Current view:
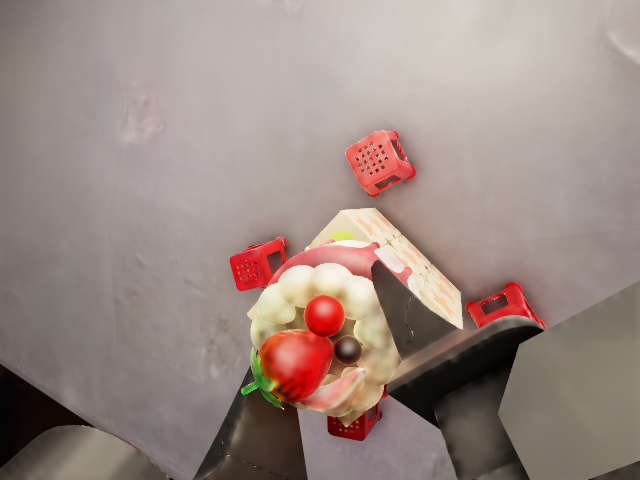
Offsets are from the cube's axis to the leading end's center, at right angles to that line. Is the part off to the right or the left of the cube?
It's off to the right.
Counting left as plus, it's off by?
-12.6 mm
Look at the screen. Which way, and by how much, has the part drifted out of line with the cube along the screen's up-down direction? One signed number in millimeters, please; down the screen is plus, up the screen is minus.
-14.7 mm
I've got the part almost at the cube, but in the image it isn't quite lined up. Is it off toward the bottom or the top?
top
